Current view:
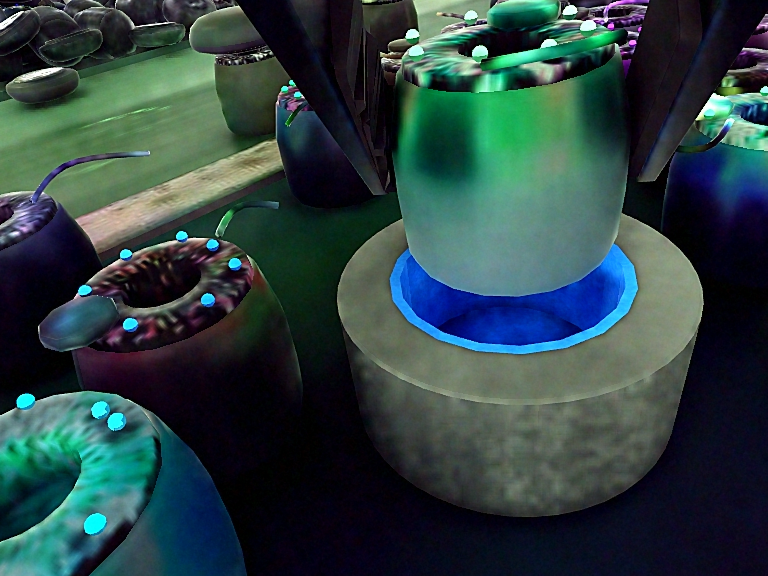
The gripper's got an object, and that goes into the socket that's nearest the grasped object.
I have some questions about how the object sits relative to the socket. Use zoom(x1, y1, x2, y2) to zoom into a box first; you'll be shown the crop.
zoom(298, 0, 768, 470)
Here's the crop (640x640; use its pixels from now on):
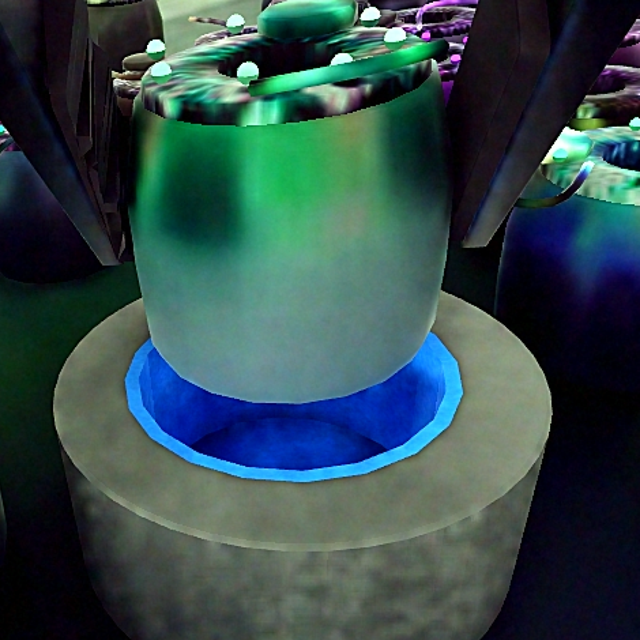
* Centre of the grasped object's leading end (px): (285, 326)
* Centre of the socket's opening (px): (286, 371)
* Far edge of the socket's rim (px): (286, 297)
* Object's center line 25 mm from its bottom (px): (283, 197)
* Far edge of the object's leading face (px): (286, 264)
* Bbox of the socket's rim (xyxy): [140, 298, 446, 470]
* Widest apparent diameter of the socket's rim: 307 px
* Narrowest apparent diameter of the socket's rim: 172 px
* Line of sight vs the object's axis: 58°
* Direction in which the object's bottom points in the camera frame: [0.14, 0.80, 0.58]
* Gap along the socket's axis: 4.7 mm
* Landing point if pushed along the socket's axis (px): (285, 347)

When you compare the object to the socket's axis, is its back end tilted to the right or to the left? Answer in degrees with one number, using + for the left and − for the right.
1

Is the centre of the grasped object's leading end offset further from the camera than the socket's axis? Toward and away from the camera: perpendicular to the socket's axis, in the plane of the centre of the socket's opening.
Yes

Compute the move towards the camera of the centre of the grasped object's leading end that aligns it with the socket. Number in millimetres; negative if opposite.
7.8
